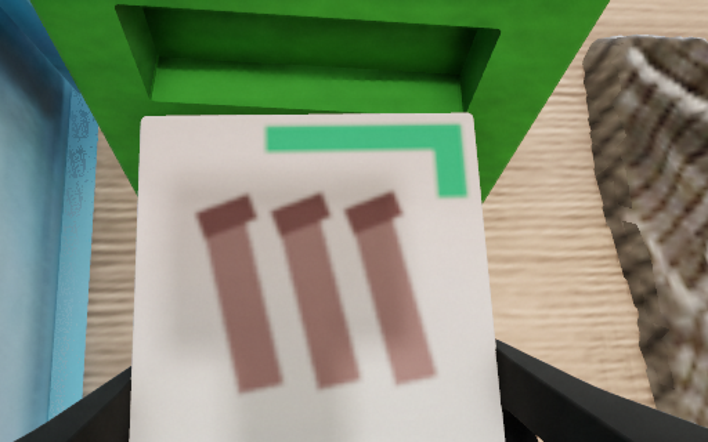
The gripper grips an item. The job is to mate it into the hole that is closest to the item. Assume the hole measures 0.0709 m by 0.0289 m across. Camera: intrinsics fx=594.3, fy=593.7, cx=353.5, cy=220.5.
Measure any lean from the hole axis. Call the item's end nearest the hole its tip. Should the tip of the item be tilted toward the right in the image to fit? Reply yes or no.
yes
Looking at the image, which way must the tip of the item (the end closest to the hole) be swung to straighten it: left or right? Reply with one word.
right
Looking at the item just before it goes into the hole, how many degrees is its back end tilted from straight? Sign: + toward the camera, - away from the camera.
-11°
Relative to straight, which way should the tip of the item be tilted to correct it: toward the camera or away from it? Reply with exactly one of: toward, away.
away
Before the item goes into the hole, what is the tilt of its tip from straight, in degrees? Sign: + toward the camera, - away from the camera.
+11°
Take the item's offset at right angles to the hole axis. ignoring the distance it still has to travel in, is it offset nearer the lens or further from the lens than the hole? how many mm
further from the lens, 14.3 mm
